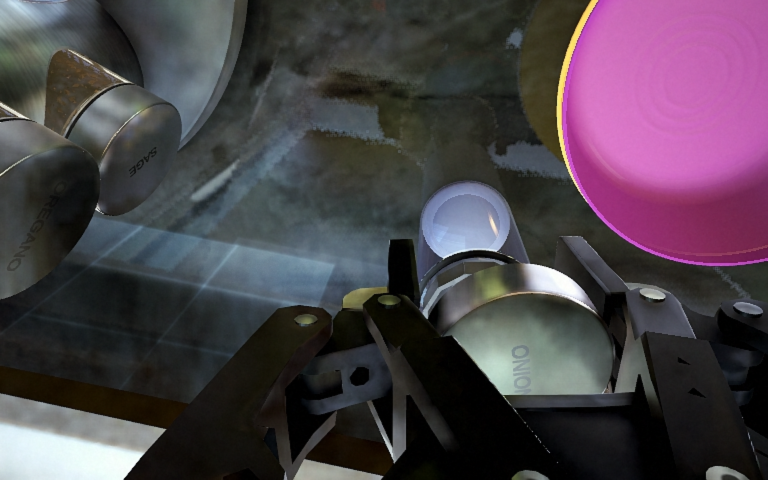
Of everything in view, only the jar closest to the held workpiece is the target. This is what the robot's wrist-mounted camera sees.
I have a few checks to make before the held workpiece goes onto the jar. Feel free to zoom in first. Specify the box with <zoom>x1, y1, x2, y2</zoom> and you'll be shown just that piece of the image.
<zoom>340, 70, 750, 480</zoom>
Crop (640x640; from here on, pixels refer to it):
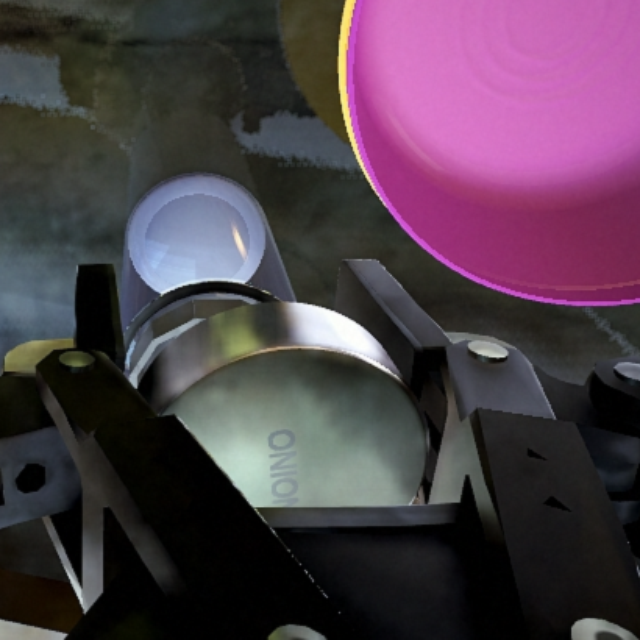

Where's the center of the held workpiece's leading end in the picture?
(263, 420)

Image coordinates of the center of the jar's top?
(218, 397)

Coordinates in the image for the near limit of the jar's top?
(203, 317)

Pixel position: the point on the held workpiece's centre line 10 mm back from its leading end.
(278, 460)

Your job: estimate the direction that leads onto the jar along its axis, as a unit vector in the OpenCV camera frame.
[0.09, -0.40, 0.91]

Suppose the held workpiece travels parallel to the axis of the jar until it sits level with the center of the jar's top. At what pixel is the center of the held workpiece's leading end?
(241, 320)

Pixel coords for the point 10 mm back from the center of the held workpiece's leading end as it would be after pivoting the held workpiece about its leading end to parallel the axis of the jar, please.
(271, 458)

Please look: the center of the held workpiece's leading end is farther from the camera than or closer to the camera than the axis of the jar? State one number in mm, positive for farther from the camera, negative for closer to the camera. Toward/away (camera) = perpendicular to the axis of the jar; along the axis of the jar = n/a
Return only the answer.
-16.8

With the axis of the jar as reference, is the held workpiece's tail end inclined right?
Yes

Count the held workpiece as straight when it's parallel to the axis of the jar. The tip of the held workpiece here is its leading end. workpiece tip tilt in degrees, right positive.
-6

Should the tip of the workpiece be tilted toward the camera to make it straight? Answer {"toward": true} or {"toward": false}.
{"toward": false}

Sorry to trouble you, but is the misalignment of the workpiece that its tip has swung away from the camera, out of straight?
No

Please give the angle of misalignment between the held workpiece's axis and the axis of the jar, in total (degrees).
6°
